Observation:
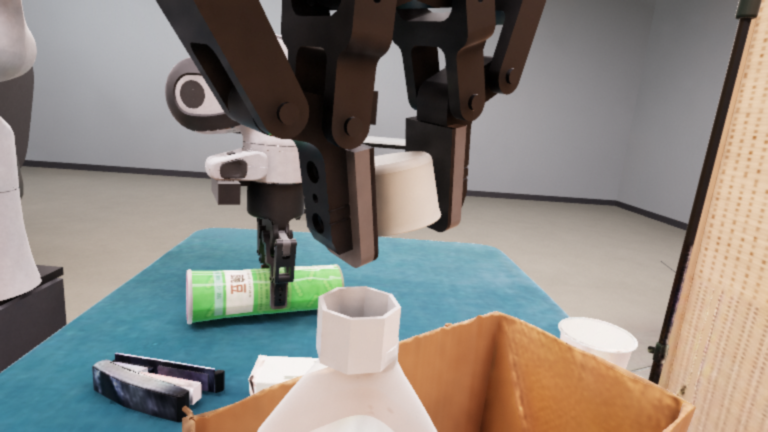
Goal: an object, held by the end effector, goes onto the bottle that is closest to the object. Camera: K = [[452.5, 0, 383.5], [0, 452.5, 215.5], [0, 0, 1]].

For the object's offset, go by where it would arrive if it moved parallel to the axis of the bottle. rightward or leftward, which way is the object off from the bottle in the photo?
rightward

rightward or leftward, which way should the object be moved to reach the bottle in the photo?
leftward

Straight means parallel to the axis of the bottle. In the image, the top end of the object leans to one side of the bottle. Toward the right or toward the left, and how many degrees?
Toward the left, 14°

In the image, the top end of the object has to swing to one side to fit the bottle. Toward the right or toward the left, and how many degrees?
Toward the right, 14°

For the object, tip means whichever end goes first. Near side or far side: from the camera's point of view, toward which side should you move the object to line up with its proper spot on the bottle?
Near side

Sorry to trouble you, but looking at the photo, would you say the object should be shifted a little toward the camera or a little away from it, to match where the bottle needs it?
toward

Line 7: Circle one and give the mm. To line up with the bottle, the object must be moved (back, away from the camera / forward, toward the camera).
Forward, toward the camera, 15.3 mm
